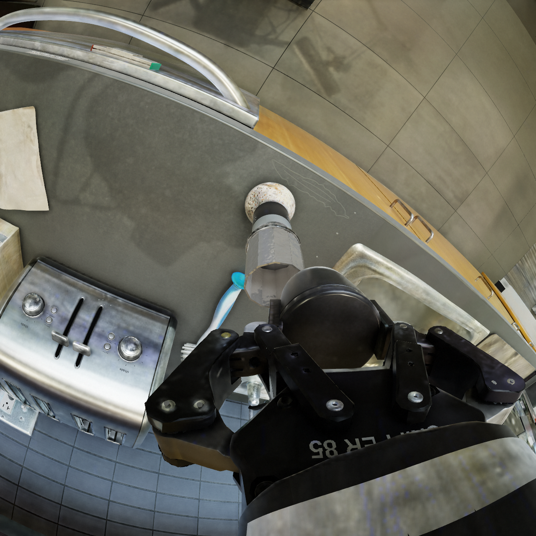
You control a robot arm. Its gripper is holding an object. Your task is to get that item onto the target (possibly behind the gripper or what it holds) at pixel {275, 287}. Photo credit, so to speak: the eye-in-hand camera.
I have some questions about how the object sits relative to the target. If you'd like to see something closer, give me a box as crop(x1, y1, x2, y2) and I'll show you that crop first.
crop(180, 170, 430, 420)
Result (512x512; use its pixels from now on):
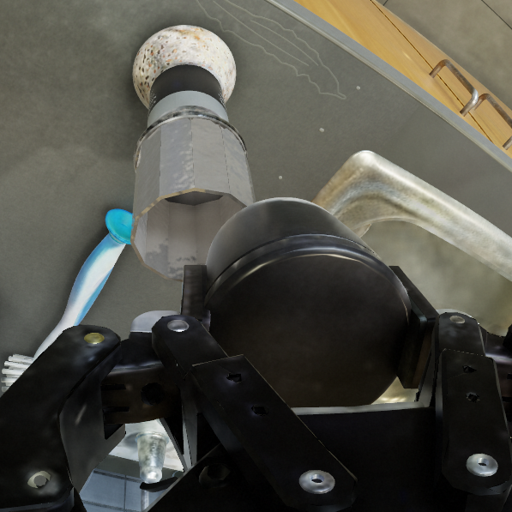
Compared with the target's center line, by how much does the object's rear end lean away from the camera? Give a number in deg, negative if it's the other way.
-21
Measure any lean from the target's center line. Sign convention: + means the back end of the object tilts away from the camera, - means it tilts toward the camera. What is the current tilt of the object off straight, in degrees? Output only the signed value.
-21
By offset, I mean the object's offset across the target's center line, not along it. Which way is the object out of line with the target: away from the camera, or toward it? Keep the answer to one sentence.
It is out of line toward the camera.
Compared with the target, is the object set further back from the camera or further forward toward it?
Further forward
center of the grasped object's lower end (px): (279, 266)
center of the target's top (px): (196, 239)
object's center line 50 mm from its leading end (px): (304, 347)
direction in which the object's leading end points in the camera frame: [0.03, -0.32, 0.95]
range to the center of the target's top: 20.8 cm
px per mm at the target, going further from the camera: 1.9
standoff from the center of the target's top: 22.2 mm
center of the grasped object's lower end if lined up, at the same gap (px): (198, 283)
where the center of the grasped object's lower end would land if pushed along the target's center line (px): (270, 223)
